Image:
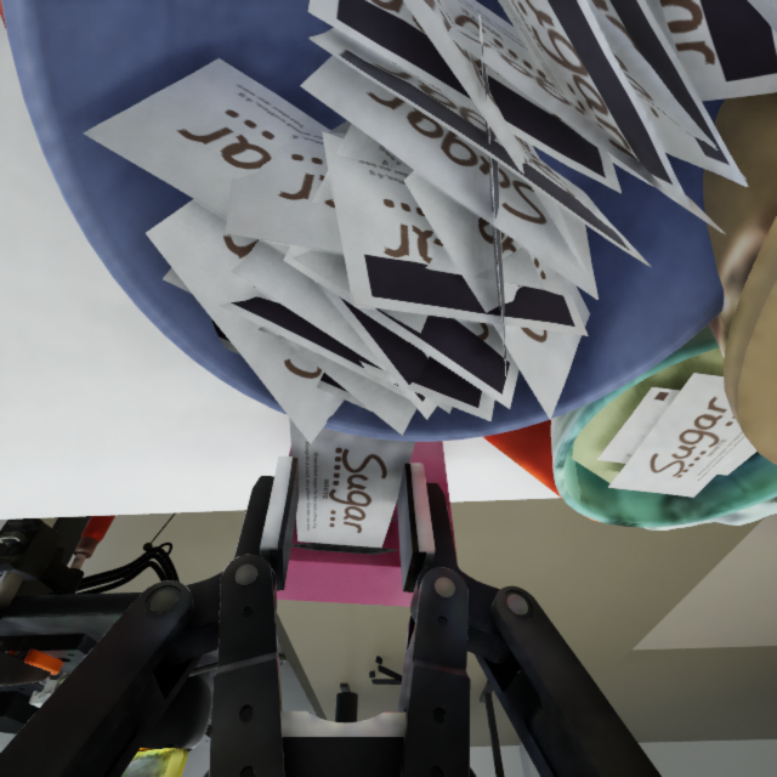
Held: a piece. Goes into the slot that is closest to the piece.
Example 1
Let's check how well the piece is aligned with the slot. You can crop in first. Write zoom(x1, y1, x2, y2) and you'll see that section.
zoom(230, 410, 420, 600)
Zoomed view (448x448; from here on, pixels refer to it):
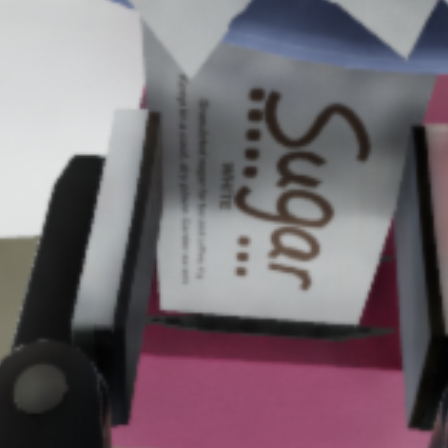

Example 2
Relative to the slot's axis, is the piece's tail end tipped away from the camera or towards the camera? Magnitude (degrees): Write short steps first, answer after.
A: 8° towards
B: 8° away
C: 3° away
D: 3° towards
If it were straight, the piece would be seen about 28° from end-on
It's seen about 36° from end-on
Its tail end leans 36 - 28 = 8° away from the camera, so its leading end points towards the camera
Answer: B

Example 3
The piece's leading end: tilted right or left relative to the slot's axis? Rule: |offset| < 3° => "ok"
ok

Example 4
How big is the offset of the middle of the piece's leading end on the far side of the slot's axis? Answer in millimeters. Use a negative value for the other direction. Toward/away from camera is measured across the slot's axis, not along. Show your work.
Leading end at x=260, y=317, slot at x=262, y=326
Gap along the axis ≈ 2.4 mm
Pushed straight in, it lands at x=259, y=324
Its miss has a component of 1.7 px away from the camera
Scale that way ≈ 5.61 px/mm
Offset = 1.7 / 5.61 = 0.3 mm
Answer: 0.3
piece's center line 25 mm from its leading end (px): x=273, y=215
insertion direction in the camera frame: [-0.13, 0.74, 0.66]
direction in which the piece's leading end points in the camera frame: [-0.15, 0.83, 0.54]
